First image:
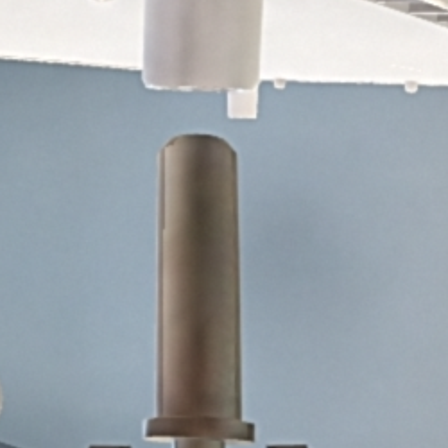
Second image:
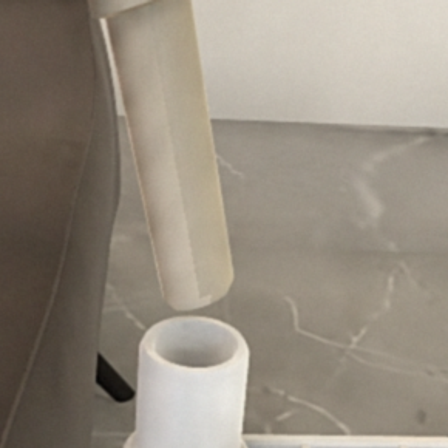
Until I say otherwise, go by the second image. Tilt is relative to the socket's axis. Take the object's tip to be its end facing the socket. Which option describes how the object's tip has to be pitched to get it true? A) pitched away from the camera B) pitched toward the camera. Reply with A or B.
A
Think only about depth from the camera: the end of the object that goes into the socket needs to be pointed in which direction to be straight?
Away from the camera
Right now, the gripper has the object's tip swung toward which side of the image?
Right
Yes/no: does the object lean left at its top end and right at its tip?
yes
